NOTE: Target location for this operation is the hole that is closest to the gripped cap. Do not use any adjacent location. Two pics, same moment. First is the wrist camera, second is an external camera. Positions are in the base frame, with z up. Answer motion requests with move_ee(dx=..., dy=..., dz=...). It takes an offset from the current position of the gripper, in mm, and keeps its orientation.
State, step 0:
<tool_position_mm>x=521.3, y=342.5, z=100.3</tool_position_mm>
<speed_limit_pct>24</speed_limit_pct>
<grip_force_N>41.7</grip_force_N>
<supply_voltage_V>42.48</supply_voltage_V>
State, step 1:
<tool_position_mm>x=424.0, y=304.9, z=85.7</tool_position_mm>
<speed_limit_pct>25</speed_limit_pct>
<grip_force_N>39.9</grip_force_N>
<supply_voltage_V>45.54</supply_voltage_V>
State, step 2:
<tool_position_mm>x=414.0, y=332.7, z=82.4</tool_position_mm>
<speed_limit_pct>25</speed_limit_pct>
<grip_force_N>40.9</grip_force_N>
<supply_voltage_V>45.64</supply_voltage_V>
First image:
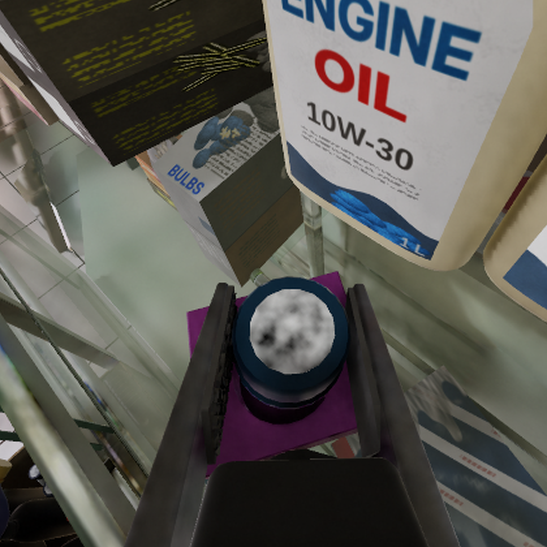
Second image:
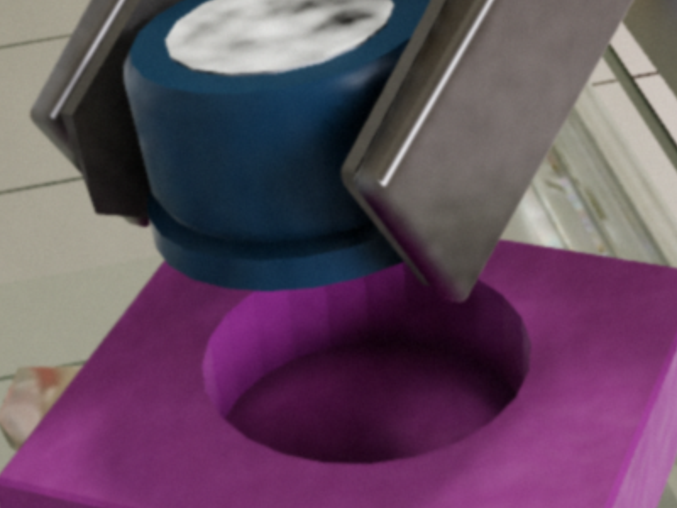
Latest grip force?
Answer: 40.9 N
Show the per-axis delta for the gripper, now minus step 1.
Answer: x=-10.0, y=27.8, z=-3.3
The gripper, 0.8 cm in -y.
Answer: move_ee(dx=0.0, dy=-8.0, dz=0.0)
